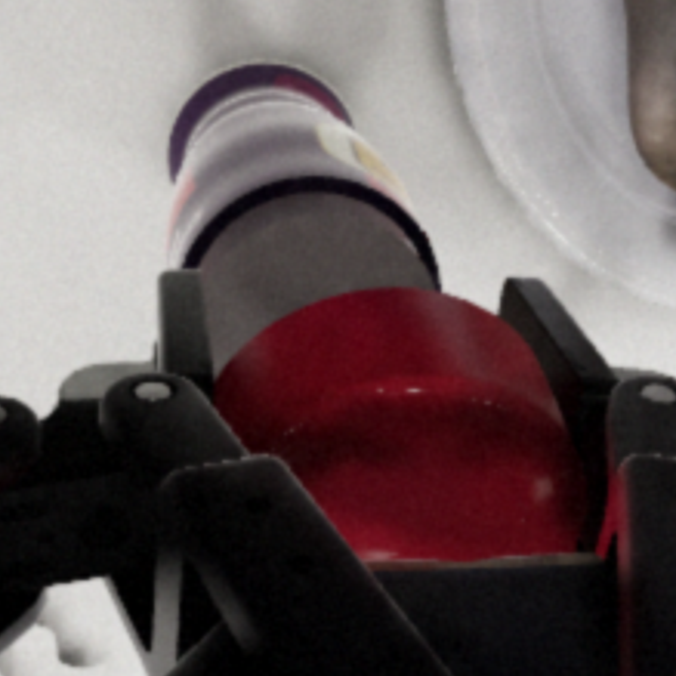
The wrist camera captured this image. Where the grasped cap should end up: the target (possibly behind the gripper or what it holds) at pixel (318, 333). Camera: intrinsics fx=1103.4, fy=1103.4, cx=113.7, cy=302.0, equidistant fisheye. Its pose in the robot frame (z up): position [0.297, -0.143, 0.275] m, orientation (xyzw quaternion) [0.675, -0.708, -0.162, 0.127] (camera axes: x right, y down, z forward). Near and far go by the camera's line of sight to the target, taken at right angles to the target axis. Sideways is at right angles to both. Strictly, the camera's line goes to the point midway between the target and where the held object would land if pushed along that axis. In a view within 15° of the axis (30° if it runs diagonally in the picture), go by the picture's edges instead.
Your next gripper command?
Tilt the grasped cap's tail end 3° right and 7° to the near side, pivoting on its leading end. Move the grasped cap 3.3 mm left and 1.7 mm to the near side. Then slide it straight on.
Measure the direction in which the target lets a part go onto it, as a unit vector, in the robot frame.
[0.00, 0.00, -1.00]
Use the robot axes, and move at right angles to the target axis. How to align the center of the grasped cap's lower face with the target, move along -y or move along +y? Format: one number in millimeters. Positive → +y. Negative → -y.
3.6
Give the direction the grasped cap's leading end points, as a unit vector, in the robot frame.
[0.13, -0.01, -0.99]
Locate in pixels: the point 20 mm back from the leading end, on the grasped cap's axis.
(398, 542)
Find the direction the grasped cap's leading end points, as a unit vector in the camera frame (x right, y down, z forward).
[0.04, -0.52, 0.86]
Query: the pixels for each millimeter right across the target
6.0
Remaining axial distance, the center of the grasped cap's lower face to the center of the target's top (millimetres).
34.6 mm
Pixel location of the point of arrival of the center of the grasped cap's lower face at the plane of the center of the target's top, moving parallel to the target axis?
(339, 336)
